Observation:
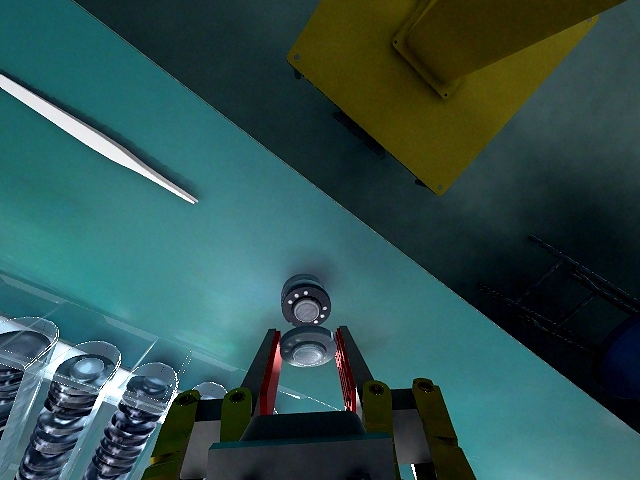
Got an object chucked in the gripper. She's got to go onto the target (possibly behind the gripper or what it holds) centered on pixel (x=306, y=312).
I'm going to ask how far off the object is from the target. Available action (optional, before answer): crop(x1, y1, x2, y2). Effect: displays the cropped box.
crop(240, 280, 350, 390)
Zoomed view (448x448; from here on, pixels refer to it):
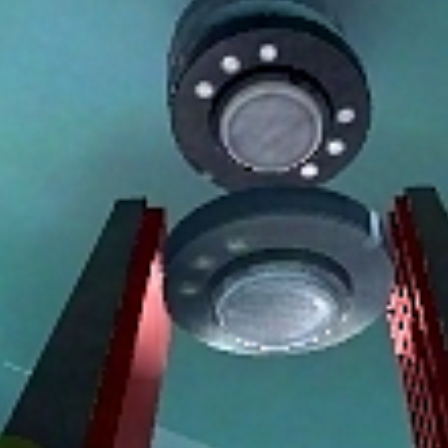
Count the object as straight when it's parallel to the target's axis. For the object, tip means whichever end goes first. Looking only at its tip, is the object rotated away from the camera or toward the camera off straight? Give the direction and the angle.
Toward the camera, 14°
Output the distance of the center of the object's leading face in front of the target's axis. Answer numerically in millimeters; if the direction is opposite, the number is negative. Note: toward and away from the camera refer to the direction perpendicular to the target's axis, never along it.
-6.8
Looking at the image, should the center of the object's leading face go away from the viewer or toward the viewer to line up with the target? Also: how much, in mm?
6.8 mm toward
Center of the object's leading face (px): (278, 258)
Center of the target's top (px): (272, 131)
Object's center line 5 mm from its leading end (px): (278, 287)
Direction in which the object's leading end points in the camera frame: [-0.07, -0.54, 0.84]
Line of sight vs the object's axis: 55 deg
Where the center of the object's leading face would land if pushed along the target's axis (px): (274, 164)
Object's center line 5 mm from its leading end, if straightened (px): (278, 282)
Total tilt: 14 deg
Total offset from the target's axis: 6.8 mm
